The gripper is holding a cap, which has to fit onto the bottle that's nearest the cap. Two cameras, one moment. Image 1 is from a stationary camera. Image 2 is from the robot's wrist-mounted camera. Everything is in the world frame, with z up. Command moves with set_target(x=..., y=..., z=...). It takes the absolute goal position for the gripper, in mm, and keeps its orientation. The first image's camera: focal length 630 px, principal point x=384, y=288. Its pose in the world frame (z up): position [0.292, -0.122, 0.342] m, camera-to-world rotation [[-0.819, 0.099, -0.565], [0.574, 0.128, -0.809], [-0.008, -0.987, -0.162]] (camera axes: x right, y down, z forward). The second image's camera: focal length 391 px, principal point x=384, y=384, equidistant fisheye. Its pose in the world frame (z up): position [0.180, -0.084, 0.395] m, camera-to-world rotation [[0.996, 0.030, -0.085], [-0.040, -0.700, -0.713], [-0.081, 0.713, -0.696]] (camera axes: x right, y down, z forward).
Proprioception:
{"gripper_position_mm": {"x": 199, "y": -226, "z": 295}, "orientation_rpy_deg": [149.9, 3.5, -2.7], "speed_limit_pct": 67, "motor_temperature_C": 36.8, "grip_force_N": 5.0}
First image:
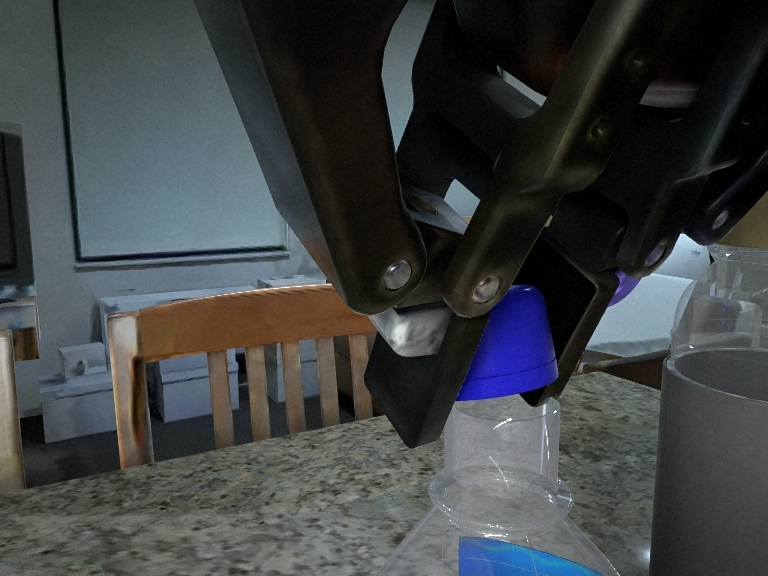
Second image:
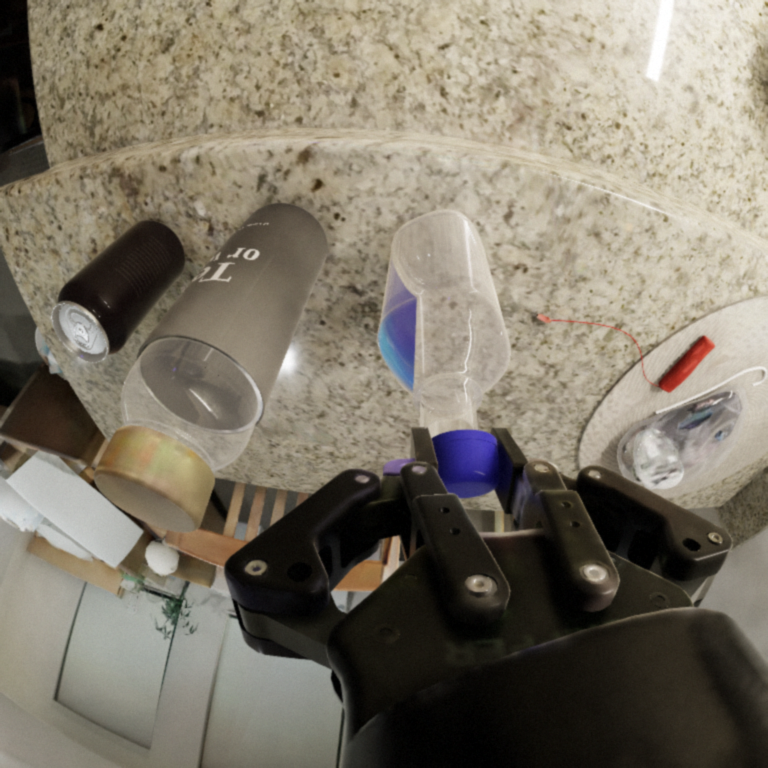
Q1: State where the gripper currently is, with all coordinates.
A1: {"x": 199, "y": -226, "z": 295}
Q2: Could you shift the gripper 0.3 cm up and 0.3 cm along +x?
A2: set_target(x=202, y=-226, z=298)
